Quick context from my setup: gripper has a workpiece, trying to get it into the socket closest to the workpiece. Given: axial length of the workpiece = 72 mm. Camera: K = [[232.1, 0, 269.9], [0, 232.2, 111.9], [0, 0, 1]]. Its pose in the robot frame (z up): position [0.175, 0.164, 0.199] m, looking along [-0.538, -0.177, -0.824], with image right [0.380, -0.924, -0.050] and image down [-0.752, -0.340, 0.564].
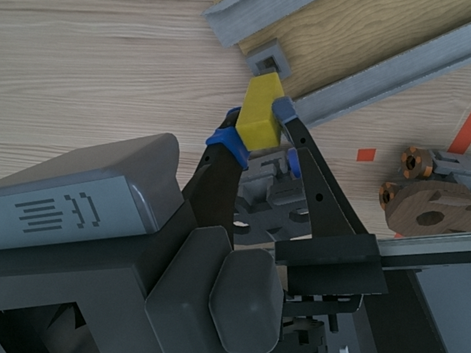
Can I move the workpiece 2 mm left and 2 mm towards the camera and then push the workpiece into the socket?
Not yet. Swing the workpiece's back end 3° towards the camera, pivoting on its leading end. Twist it 10° counterclockwise, as seen from its back end. Then make that move, and slide it straight in.

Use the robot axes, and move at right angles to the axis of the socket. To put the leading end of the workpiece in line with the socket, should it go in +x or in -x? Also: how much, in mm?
+x, 2 mm

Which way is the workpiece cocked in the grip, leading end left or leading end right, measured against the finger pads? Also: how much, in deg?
right, 1°

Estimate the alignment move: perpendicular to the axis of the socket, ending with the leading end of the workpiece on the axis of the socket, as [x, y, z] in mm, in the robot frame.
[1.8, 2.4, 0.0]

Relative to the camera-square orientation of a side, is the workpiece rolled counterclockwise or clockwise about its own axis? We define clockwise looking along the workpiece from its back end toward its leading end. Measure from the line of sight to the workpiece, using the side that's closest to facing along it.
counterclockwise

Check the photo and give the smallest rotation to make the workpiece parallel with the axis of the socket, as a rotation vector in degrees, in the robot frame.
[1, 3, 0]

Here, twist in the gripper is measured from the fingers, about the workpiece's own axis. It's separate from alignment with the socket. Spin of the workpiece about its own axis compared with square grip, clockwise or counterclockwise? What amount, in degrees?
clockwise, 1°
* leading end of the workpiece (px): (270, 74)
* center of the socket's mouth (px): (268, 67)
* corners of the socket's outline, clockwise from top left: (255, 63), (272, 55), (281, 71), (264, 79)
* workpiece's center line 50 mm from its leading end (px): (262, 112)
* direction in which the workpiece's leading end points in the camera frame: [0.09, -0.60, 0.79]
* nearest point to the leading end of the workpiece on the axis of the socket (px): (268, 70)
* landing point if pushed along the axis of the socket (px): (270, 70)
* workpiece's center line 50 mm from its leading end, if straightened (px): (265, 109)
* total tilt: 4°
